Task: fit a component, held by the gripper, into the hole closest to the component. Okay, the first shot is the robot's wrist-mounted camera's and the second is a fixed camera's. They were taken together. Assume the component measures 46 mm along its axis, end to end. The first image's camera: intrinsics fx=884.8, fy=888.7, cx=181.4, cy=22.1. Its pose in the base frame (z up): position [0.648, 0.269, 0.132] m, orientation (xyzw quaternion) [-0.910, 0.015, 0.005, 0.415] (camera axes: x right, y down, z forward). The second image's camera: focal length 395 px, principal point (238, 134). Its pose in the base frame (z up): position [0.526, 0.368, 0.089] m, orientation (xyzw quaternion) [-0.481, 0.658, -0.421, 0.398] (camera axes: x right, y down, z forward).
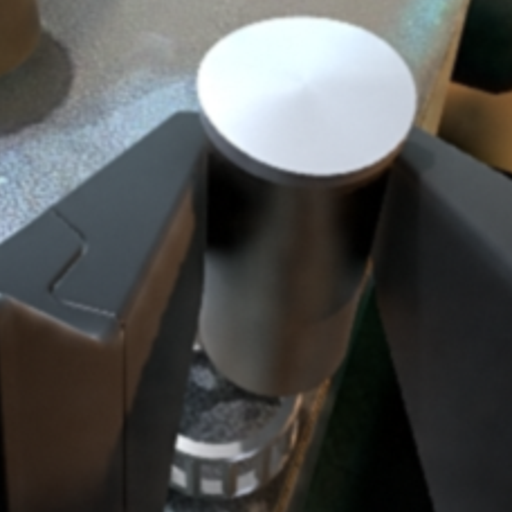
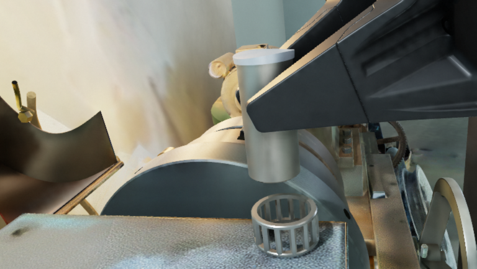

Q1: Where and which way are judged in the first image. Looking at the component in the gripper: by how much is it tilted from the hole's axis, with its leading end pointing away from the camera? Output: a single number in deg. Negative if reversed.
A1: 1
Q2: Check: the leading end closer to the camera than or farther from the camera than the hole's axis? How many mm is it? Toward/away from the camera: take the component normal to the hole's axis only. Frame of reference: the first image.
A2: 1.0 mm farther
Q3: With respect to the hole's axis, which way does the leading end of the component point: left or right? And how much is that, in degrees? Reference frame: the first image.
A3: 1° left
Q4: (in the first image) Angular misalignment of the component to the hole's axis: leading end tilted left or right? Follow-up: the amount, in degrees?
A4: 1° left
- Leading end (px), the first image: (273, 326)
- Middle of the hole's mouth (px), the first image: (215, 371)
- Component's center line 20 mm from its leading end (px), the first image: (285, 237)
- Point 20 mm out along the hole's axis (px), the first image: (215, 292)
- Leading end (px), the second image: (274, 172)
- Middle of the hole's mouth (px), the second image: (283, 208)
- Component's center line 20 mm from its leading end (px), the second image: (269, 122)
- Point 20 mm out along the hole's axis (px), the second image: (279, 159)
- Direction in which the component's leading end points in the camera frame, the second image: [0.11, 0.94, 0.31]
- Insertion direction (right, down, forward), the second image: [0.12, 0.94, 0.33]
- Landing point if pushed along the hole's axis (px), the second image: (277, 199)
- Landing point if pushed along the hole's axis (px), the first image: (269, 369)
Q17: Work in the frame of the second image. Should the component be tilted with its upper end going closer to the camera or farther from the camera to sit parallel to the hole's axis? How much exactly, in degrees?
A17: 1° closer
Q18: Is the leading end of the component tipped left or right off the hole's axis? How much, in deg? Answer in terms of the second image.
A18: 0°
